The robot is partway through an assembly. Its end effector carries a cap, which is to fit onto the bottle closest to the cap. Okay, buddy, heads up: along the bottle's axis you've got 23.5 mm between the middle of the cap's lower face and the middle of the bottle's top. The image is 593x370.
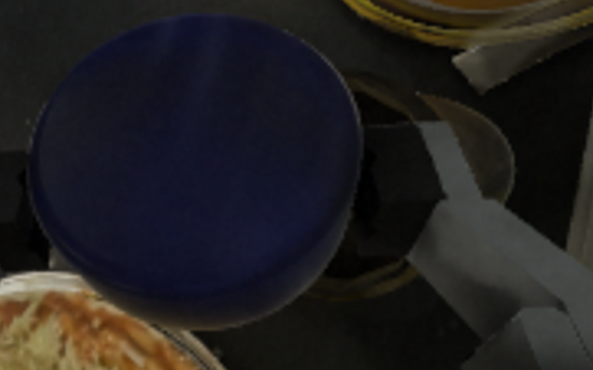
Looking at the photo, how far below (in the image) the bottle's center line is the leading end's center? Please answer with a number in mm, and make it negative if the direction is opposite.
0.9
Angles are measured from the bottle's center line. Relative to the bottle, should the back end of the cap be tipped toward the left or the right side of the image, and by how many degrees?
Toward the left side, 13 degrees
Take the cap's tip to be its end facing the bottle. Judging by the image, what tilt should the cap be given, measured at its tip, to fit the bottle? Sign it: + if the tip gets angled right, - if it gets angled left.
13°
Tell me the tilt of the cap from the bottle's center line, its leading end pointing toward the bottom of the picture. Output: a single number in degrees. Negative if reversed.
27
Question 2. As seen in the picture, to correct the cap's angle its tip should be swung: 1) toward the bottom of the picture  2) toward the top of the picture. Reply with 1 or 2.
2
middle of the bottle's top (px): x=316, y=181
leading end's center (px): x=198, y=185
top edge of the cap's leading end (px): x=205, y=73
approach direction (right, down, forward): [0.45, 0.05, 0.89]
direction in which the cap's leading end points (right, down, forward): [0.18, 0.50, 0.85]
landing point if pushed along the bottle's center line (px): x=236, y=186
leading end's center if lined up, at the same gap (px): x=293, y=179
